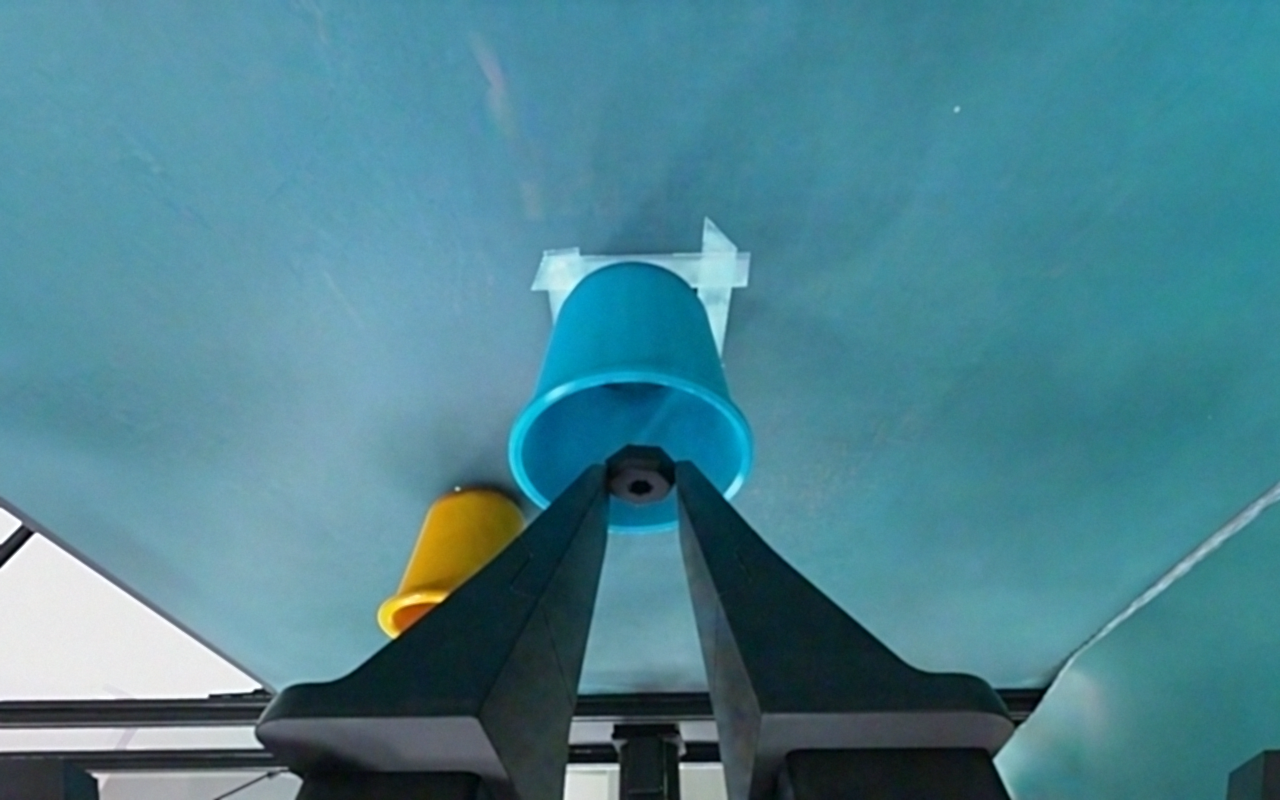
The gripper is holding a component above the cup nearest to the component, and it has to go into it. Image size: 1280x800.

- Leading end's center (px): (641, 466)
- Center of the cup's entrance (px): (632, 467)
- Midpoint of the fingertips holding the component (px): (647, 471)
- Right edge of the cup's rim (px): (744, 467)
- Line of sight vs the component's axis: 50°
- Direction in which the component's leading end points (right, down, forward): [0.04, -0.68, 0.73]
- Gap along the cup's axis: 8 mm
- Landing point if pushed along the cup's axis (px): (641, 442)
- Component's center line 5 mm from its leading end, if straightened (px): (641, 481)

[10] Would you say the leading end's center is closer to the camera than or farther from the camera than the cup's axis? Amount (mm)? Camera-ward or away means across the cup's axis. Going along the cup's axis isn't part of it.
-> Closer, 10 mm

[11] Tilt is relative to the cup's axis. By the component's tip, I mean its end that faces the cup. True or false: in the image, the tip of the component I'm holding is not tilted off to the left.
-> True

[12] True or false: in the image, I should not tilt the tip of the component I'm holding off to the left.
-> False
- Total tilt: 2°
